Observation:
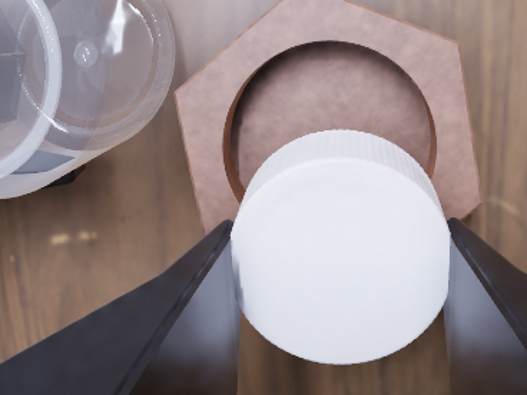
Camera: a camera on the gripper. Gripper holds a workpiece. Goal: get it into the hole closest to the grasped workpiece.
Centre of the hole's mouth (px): (329, 149)
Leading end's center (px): (340, 227)
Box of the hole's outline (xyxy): [222, 40, 436, 252]
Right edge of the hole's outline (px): (436, 146)
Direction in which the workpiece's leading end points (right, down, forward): [-0.11, -0.32, 0.94]
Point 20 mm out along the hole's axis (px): (327, 168)
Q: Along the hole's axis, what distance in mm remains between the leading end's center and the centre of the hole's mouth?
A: Hard to tell from nearly end-on: about 1 to 16 mm. A look from the side would help.
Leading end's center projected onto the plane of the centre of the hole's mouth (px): (340, 209)
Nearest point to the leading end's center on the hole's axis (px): (328, 161)
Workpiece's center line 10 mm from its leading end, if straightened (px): (340, 243)
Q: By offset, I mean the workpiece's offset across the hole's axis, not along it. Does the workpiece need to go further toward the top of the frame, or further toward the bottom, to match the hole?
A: Further toward the top
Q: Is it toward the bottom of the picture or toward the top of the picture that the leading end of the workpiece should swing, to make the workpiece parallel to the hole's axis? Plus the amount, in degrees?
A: 5.7° down
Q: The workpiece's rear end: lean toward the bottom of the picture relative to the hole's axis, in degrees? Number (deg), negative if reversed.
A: 5.7
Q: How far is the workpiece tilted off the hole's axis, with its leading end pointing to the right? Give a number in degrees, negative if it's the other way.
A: 0.3
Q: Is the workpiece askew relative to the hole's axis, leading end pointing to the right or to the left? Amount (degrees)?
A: 0.3° right
